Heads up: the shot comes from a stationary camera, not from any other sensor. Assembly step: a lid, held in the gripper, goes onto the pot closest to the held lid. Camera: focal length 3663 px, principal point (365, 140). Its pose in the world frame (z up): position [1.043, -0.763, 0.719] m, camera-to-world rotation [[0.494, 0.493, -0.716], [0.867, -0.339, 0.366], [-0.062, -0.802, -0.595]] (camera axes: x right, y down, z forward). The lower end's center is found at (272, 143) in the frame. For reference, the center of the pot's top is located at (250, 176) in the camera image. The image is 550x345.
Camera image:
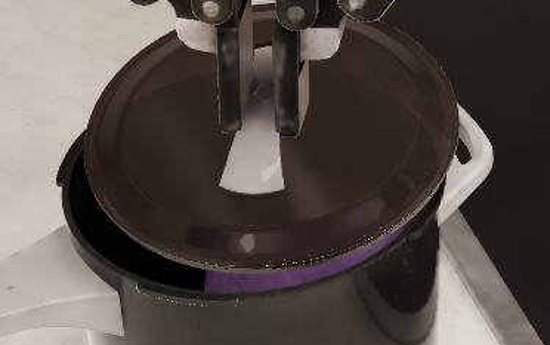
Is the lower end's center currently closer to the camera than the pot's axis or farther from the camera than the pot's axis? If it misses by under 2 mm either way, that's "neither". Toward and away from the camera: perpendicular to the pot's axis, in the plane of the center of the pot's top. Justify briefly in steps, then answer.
Lower end at (272, 143), pot at (250, 176)
Gap along the axis ≈ 8.9 mm
Pushed straight on, it lands at (275, 166)
Its miss has a component of 7.2 px farther from the camera
Scale that way ≈ 2.0 px/mm
Offset = 7.2 / 2.0 = 3.6 mm
Answer: Farther

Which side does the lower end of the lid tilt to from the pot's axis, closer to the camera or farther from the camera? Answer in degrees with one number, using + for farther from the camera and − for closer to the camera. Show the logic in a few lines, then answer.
If it were straight, the lid would be seen about 54° from end-on
It's seen about 46° from end-on
Its upper end leans 54 - 46 = 8° closer to the camera, so its lower end points farther from the camera
Answer: 8

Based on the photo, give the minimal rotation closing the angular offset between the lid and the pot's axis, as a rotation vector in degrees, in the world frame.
[-5, -6, 0]

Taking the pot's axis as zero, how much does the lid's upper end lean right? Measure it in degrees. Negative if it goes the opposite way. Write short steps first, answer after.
Lower end at (272, 143)
20 mm back along its center line: (265, 94)
If it were straight, that would be at (267, 88)
The difference has a component of 2.3 px left
At about 3.39 px/mm, that's 2.3 / 3.39 = 0.7 mm
Its upper end leans asin(0.7 / 20) = 2° that way, so its lower end points right
Answer: -2

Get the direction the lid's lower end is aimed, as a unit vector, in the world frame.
[-0.10, 0.08, -0.99]
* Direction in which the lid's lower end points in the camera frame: [0.08, 0.72, 0.69]
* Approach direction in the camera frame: [0.06, 0.80, 0.59]
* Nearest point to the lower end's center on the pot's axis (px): (247, 152)
